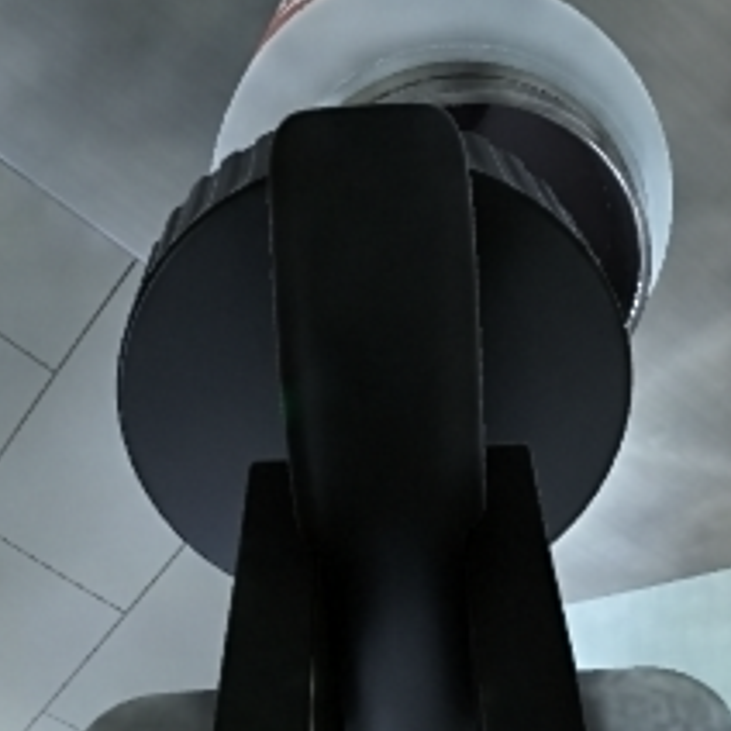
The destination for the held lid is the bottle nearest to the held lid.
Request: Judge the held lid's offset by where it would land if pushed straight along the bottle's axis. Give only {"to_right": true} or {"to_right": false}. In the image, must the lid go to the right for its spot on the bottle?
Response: {"to_right": true}

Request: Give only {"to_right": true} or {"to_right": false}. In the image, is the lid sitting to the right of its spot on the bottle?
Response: {"to_right": false}

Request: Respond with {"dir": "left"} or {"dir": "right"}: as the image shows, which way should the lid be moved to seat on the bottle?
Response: {"dir": "right"}

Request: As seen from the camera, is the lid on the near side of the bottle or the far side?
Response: far

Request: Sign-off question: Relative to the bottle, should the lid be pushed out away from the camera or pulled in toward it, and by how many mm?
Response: In toward the camera, 1.6 mm
